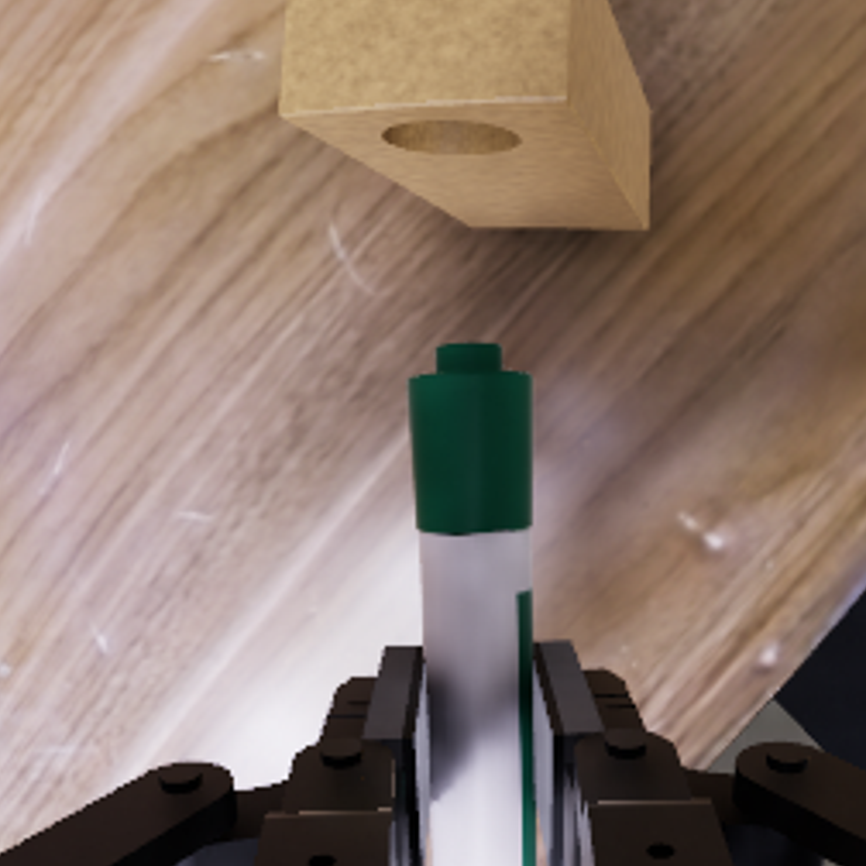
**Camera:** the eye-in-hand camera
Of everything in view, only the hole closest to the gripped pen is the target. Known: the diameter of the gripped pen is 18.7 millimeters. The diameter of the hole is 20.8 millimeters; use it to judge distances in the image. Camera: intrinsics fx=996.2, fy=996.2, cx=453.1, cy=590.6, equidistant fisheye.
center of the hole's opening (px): (451, 138)
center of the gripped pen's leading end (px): (468, 345)
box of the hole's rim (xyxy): [381, 120, 521, 155]
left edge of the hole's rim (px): (381, 137)
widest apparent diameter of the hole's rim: 140 px
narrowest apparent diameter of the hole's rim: 35 px
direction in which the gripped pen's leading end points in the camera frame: [-0.03, -0.99, -0.13]
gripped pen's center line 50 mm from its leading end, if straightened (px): (455, 674)
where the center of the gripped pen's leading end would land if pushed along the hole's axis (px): (476, 139)
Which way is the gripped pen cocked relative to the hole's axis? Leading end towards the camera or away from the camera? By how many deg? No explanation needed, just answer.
away, 4°
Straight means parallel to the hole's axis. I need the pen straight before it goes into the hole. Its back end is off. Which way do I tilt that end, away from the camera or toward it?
Away from the camera.
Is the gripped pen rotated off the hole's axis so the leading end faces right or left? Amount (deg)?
left, 4°
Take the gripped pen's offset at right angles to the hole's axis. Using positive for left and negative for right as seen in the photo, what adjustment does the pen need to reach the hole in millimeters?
+3.7 mm
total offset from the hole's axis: 3.7 mm
